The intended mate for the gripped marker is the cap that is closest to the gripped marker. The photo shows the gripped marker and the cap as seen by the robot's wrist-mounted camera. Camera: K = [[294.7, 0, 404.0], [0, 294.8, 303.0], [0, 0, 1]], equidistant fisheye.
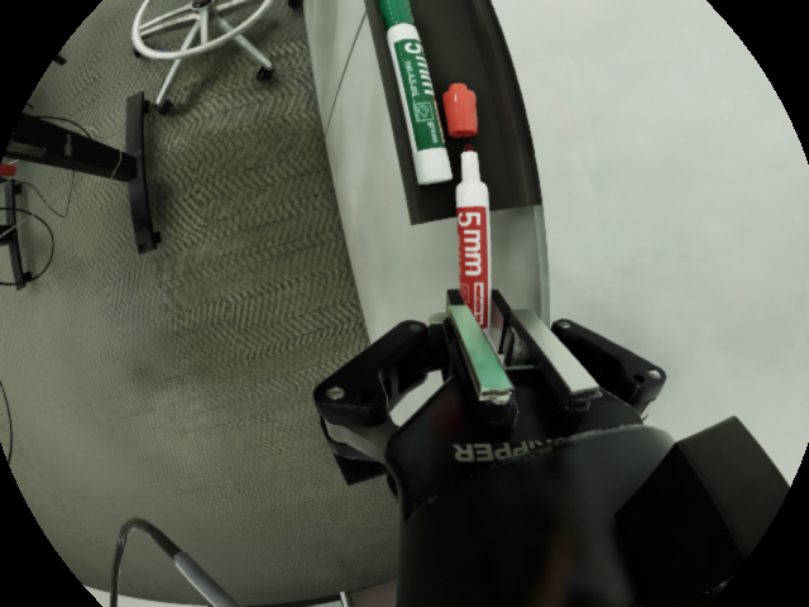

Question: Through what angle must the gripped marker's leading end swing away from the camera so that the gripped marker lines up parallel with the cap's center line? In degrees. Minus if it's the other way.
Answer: -2
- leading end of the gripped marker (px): (468, 144)
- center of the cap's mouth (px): (463, 133)
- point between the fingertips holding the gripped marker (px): (471, 305)
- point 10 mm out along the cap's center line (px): (464, 150)
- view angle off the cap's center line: 75°
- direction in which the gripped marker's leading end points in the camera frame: [-0.06, -0.97, -0.25]
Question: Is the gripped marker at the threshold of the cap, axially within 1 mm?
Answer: no
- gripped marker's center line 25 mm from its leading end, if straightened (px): (472, 189)
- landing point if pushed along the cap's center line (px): (467, 132)
